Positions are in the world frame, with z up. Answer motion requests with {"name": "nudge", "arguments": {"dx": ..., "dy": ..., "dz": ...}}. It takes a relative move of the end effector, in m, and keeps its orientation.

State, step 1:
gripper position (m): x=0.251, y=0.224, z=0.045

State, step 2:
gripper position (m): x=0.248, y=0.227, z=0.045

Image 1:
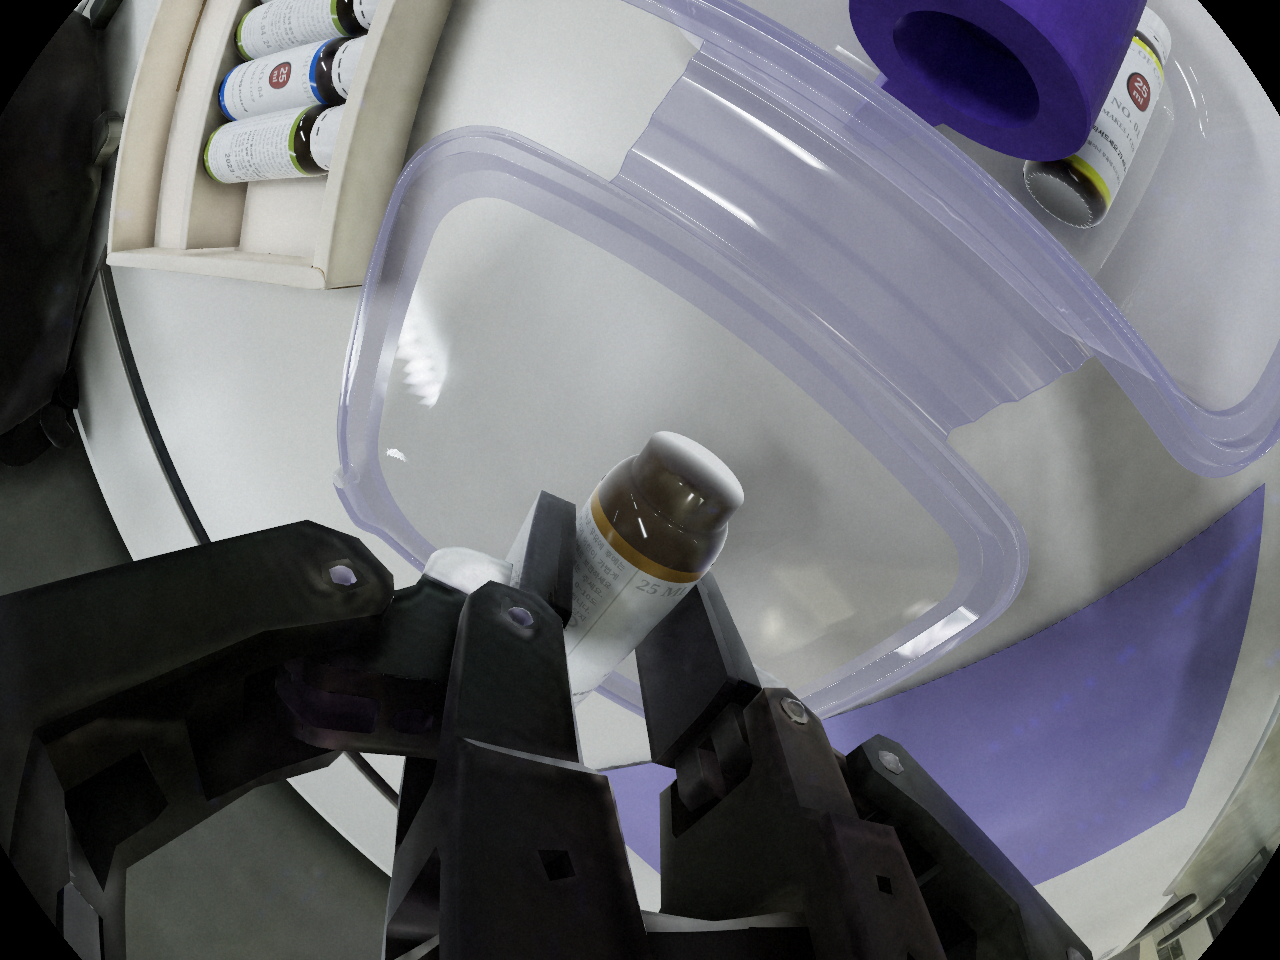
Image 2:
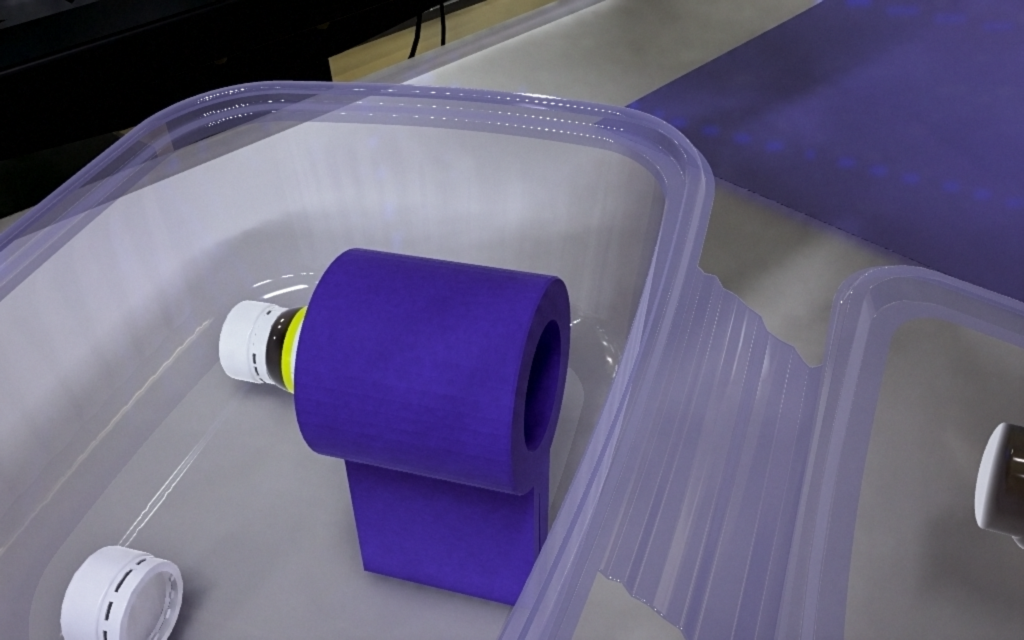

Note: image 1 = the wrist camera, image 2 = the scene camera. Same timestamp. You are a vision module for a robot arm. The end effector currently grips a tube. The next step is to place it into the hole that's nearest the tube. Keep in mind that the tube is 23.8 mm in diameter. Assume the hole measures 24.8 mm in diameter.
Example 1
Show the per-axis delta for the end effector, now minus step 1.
x=-0.003, y=0.003, z=0.000

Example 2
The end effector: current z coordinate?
0.045
